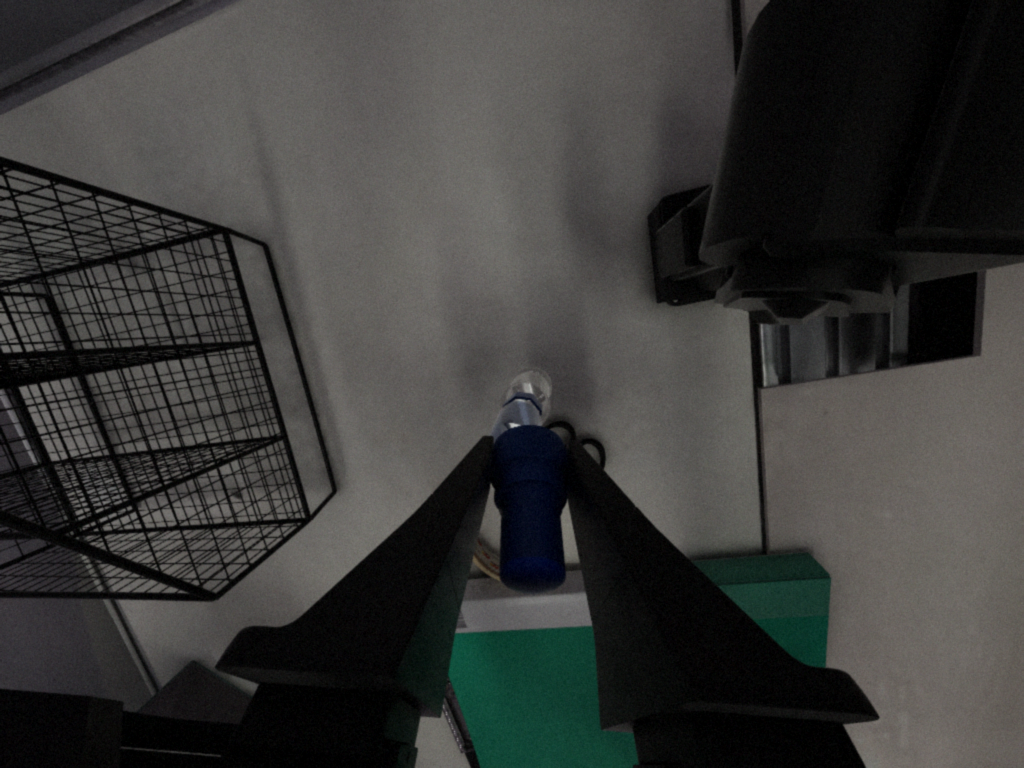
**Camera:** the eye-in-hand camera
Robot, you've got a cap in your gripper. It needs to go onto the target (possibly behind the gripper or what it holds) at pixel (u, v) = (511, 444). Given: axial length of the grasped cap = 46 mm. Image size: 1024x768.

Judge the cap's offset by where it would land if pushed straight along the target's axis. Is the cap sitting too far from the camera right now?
No
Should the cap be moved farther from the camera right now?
Yes
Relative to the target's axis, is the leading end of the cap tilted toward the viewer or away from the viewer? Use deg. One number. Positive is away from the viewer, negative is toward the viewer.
-21
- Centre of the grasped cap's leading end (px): [528, 451]
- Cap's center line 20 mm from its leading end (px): [530, 496]
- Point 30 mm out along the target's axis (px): [499, 482]
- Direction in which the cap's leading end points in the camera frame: [0.03, -0.56, 0.83]
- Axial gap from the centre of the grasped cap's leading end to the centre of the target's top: 7.4 mm
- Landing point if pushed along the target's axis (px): [530, 443]
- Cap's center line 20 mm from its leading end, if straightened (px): [524, 477]
